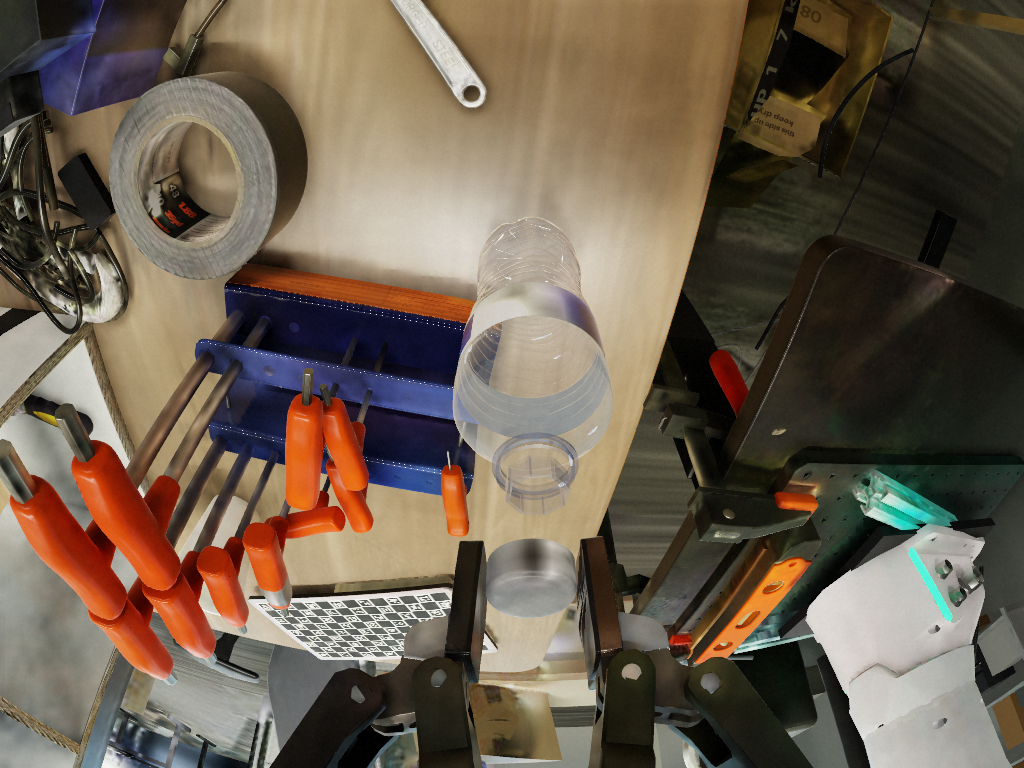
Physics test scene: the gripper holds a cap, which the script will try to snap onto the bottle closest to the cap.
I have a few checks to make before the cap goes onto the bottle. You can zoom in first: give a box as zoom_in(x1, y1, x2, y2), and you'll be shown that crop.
zoom_in(410, 430, 620, 640)
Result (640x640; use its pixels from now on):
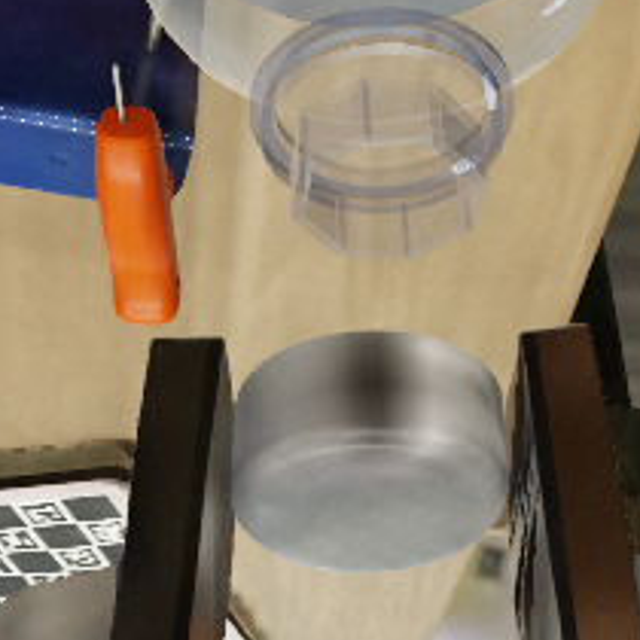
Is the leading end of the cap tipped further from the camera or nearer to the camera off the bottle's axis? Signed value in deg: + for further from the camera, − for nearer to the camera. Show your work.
If it were straight, the cap would be seen about 57° from end-on
It's seen about 56° from end-on
Its back end leans 57 - 56 = 1° nearer to the camera, so its leading end points further from the camera
Final answer: 1
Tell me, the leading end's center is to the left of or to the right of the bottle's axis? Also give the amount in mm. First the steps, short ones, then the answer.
Leading end at (369, 412), bottle at (388, 199)
Gap along the axis ≈ 25.9 mm
Pushed straight on, it lands at (361, 213)
Its miss has a component of 27.9 px to the left
Scale that way ≈ 9.24 px/mm
Offset = 27.9 / 9.24 = 3.0 mm
Final answer: 3.0 mm left
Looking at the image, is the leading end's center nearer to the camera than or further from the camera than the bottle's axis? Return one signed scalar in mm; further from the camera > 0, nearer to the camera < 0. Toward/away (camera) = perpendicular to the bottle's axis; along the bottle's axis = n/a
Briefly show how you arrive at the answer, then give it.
Leading end at (369, 412), bottle at (388, 199)
Gap along the axis ≈ 25.9 mm
Pushed straight on, it lands at (361, 213)
Its miss has a component of 12.1 px further from the camera
Scale that way ≈ 5.95 px/mm
Offset = 12.1 / 5.95 = 2.0 mm
Final answer: 2.0
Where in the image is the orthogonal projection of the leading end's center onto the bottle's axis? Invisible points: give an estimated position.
(399, 399)
